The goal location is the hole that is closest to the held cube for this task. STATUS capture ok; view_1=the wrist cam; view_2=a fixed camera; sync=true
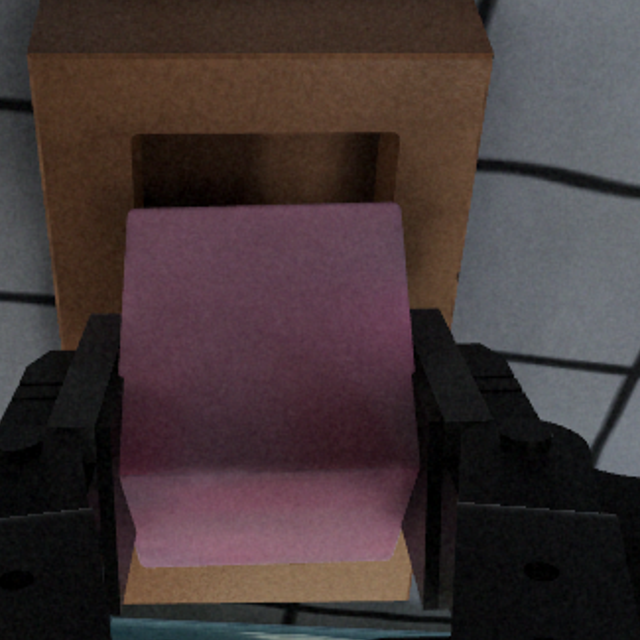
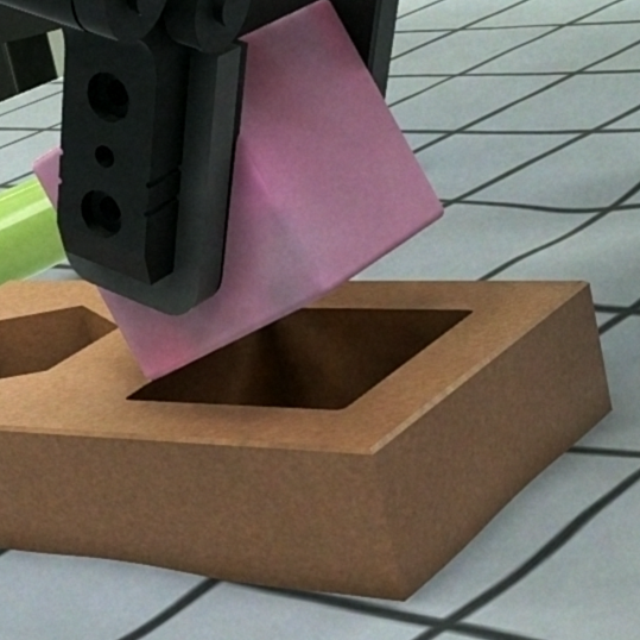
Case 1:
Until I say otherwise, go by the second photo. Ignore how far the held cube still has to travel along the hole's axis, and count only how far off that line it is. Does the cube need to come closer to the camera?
No.
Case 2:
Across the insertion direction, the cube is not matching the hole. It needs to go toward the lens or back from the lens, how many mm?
Back from the lens, 1.0 mm.
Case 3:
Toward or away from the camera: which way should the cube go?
Away from the camera
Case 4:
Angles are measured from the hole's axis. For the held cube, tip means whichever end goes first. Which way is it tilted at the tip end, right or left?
right
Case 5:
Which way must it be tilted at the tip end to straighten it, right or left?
left
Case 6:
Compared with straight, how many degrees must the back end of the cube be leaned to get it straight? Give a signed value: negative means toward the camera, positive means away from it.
-13.4°
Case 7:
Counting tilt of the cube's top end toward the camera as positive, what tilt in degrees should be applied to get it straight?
13.4°
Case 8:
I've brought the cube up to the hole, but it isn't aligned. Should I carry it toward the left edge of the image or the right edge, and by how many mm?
The left edge, 1.4 mm
